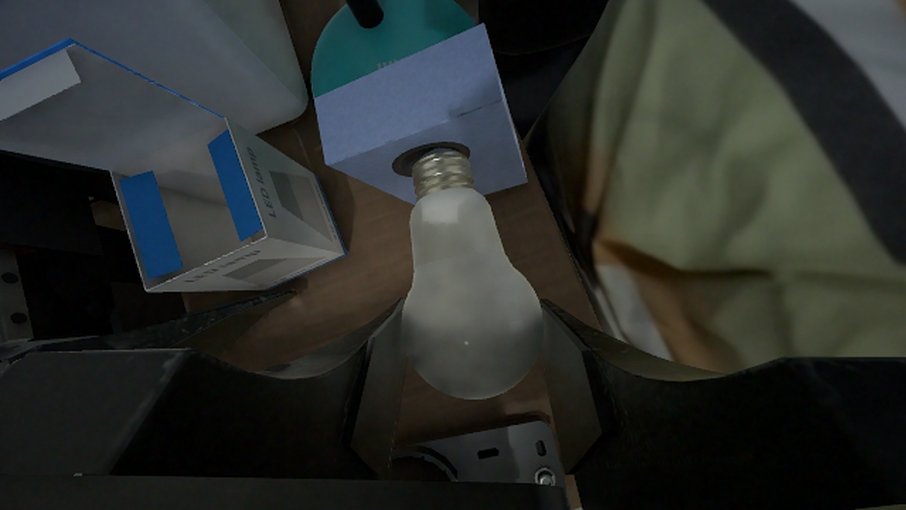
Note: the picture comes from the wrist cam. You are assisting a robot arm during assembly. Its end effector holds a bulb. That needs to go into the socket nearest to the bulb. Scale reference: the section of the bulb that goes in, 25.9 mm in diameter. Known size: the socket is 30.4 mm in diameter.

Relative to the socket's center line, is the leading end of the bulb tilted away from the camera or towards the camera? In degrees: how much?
Away, 1°
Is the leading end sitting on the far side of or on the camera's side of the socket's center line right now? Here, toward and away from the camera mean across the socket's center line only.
Camera's side
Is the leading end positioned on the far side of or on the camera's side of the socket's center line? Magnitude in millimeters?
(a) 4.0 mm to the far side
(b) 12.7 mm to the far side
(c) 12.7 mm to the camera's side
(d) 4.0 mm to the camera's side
c
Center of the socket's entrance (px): x=431, y=161
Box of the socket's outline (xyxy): [399, 146, 462, 174]
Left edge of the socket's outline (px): x=400, y=168
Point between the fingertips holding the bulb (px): x=471, y=297
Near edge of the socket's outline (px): x=428, y=147
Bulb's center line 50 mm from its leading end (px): x=459, y=263
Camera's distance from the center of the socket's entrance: 16.3 cm
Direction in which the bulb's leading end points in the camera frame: [-0.19, -0.97, 0.13]
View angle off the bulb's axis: 65°
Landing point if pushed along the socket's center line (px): x=436, y=148
